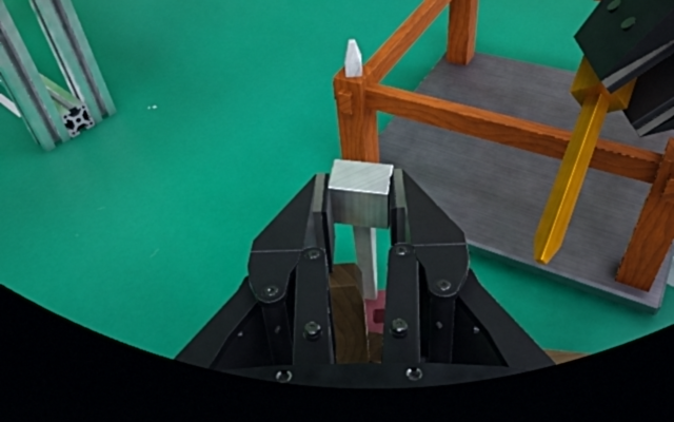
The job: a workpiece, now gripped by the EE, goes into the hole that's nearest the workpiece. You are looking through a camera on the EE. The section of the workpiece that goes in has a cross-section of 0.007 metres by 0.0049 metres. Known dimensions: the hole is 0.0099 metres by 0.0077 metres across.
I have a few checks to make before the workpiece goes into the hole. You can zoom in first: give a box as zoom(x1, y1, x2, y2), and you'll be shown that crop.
zoom(310, 250, 420, 360)
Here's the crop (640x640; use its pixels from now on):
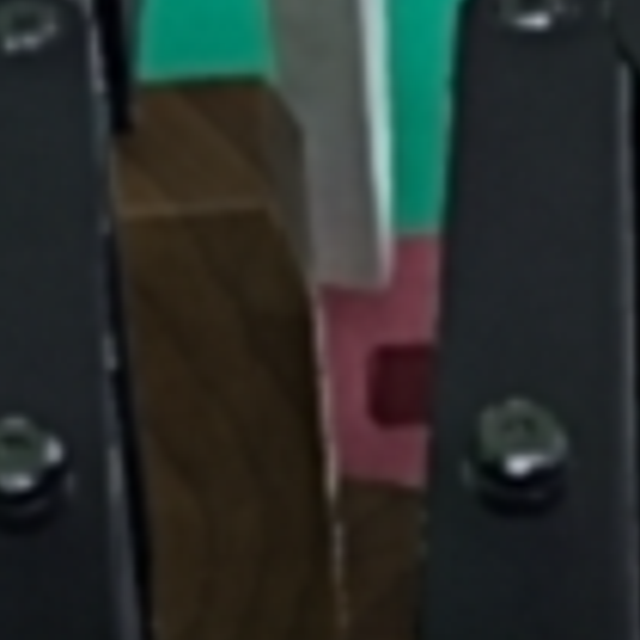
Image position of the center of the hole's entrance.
(429, 383)
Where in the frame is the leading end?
(344, 272)
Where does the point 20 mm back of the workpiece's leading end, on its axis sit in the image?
(335, 143)
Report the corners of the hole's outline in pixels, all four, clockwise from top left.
(363, 345), (490, 337), (497, 421), (368, 429)
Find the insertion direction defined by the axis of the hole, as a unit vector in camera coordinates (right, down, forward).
[0.08, 0.70, 0.71]
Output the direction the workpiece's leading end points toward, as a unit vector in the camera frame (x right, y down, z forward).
[0.08, 0.57, 0.81]
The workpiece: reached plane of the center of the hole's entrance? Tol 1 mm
No
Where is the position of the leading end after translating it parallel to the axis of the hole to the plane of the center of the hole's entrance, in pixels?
(349, 333)
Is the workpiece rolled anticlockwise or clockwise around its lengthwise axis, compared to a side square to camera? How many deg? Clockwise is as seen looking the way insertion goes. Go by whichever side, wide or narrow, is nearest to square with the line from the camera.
Clockwise, 13°
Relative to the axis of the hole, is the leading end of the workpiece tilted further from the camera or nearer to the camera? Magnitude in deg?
Further, 10°
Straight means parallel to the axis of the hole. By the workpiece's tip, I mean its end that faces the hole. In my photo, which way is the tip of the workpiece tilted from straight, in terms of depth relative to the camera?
Away from the camera
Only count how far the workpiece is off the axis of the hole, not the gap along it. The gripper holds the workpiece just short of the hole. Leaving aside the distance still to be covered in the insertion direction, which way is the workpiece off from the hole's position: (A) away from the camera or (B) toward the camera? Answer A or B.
A
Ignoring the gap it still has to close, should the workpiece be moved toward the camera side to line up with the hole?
Yes
